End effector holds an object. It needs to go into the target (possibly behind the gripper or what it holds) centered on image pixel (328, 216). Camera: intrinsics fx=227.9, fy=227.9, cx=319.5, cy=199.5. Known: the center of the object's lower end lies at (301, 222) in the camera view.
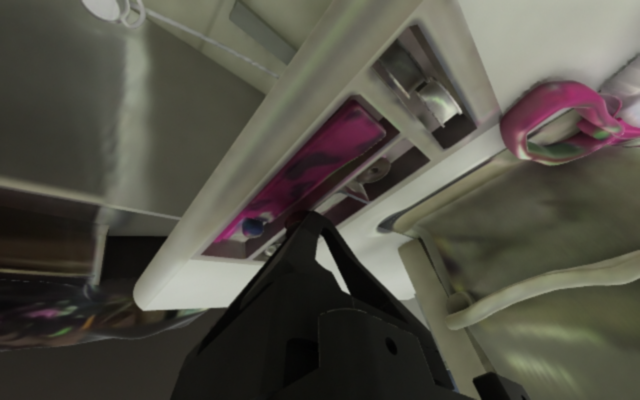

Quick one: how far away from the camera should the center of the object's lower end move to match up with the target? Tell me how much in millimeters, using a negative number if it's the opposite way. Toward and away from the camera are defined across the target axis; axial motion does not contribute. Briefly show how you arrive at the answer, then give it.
Leading end at (301, 222), target at (328, 216)
Gap along the axis ≈ 4.0 mm
Pushed straight in, it lands at (300, 216)
Its miss has a component of 6.8 px nearer to the camera
Scale that way ≈ 0.8 px/mm
Offset = 6.8 / 0.8 = 8.5 mm
Final answer: 8.5

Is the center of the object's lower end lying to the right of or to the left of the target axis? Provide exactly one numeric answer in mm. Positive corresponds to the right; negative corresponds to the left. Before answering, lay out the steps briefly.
Leading end at (301, 222), target at (328, 216)
Gap along the axis ≈ 4.0 mm
Pushed straight in, it lands at (300, 216)
Its miss has a component of 27.9 px to the left
Scale that way ≈ 1.56 px/mm
Offset = 27.9 / 1.56 = 17.9 mm
Final answer: -17.9

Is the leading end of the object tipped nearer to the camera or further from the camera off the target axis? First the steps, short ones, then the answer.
Leading end at (301, 222)
10 mm back along its center line: (303, 234)
If it were straight, that would be at (304, 236)
The difference has a component of 1.7 px nearer to the camera
At about 0.78 px/mm, that's 1.7 / 0.78 = 2.2 mm
Its rear end leans asin(2.2 / 10) = 13° that way, so its leading end points further from the camera
Final answer: Further
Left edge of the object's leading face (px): (284, 226)
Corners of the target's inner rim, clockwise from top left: (291, 228), (337, 191), (367, 204), (322, 235)
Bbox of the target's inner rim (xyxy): [291, 191, 367, 235]
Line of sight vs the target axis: 60°
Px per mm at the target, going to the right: 1.5
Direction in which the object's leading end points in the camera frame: [-0.21, -0.66, 0.72]
